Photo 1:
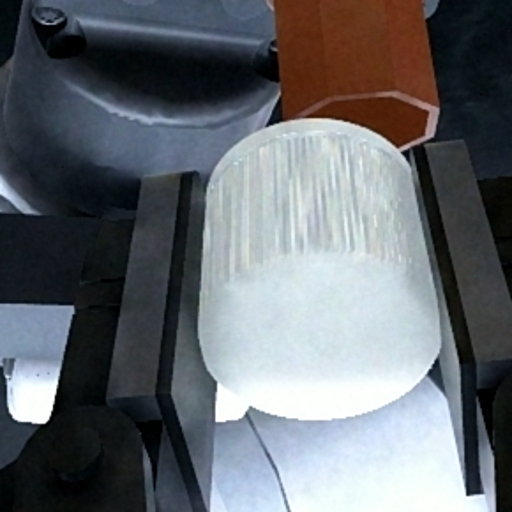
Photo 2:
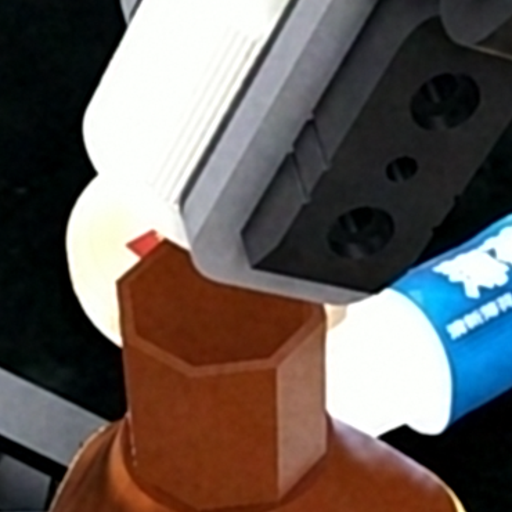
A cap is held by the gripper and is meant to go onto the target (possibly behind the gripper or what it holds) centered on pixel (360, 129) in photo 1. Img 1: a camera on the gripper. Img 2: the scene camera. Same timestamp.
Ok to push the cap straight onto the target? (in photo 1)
No. Tilt the cap's rear end 27 degrees away from the camera, pivoting on its leading end. Move the cap 8 mm right. Then guide it straight on.

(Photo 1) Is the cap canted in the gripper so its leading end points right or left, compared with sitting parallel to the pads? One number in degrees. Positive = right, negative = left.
0
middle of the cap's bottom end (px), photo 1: [311, 203]
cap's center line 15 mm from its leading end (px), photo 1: [317, 282]
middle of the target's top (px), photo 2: [220, 298]
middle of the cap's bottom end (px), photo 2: [210, 174]
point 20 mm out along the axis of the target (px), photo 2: [213, 154]
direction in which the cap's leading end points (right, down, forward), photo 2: [-0.45, 0.65, 0.61]
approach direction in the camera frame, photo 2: [0.00, 0.66, 0.75]
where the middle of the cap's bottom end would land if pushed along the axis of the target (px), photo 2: [214, 248]
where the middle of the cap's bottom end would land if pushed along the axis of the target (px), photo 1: [305, 132]

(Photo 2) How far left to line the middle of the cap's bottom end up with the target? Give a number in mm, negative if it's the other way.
0
